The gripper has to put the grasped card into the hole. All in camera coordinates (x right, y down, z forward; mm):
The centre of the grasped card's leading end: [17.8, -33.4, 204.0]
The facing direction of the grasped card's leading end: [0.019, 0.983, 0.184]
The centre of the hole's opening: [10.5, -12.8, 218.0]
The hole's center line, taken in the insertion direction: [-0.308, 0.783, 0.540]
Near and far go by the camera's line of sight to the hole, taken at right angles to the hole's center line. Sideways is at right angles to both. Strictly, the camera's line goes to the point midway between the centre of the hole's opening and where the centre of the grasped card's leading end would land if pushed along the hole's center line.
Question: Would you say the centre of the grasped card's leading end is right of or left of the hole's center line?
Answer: Left
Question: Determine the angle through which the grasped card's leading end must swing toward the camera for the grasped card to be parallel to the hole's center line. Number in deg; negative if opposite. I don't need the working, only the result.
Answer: -21
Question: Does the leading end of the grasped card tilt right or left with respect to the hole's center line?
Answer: Right
